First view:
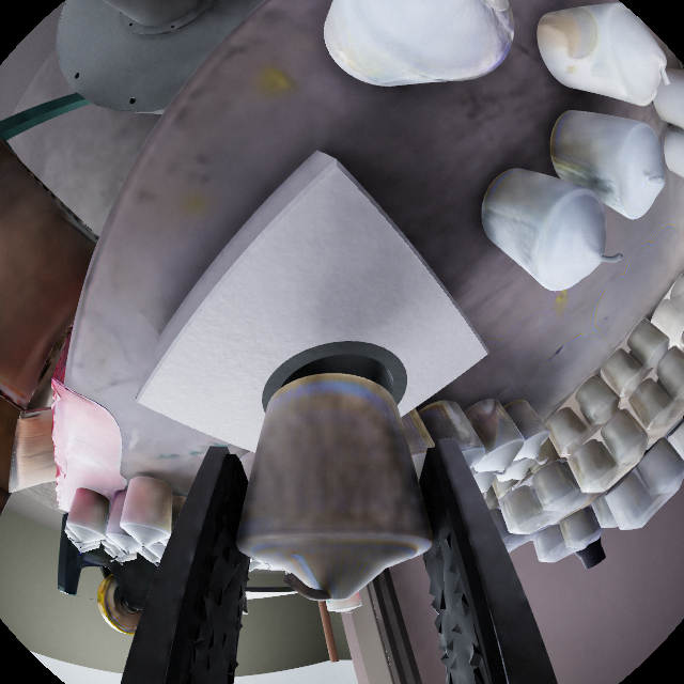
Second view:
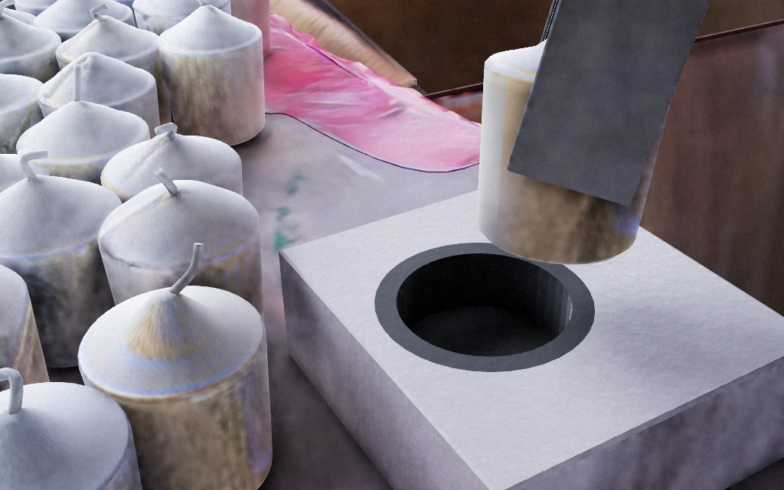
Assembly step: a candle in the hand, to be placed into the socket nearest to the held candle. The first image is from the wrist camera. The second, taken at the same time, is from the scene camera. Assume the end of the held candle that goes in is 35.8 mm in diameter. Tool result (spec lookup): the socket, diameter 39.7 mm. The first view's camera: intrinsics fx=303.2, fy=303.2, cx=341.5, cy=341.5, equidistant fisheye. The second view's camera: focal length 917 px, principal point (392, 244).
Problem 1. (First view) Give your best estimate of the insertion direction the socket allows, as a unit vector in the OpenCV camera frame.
[-0.20, -0.63, 0.75]
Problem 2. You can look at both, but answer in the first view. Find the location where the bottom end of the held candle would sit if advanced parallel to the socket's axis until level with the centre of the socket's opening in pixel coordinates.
(322, 370)
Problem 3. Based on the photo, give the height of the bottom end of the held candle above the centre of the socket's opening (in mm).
16
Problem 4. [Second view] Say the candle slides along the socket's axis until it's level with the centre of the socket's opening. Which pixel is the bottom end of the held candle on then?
(548, 297)
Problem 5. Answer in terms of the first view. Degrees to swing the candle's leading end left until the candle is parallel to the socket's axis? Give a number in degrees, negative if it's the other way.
+9
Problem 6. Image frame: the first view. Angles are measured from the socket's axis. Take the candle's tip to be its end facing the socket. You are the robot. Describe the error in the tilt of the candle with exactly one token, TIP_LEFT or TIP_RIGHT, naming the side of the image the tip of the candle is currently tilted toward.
TIP_RIGHT
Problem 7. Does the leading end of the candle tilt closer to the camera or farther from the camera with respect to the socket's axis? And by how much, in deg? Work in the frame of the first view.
3° farther
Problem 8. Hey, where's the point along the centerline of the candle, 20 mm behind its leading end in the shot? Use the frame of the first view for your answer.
(333, 483)
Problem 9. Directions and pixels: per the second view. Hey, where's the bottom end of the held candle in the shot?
(554, 236)
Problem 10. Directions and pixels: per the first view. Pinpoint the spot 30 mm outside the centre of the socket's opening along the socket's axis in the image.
(357, 479)
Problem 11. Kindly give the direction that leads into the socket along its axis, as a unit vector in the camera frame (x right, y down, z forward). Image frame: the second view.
[0.02, 0.84, 0.54]
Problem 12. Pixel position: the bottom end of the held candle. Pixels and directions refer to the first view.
(332, 414)
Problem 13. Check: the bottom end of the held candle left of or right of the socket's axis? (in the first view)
Left
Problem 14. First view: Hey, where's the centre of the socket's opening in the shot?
(336, 398)
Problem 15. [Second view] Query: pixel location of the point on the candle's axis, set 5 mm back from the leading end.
(556, 214)
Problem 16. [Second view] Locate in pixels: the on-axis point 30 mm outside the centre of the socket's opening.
(488, 184)
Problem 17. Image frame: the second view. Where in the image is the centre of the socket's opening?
(483, 300)
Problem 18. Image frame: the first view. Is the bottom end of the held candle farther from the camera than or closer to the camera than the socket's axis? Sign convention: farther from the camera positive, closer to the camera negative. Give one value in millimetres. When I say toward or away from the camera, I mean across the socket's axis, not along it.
-15
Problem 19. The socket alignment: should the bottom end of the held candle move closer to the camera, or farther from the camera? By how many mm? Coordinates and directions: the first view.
15 mm farther
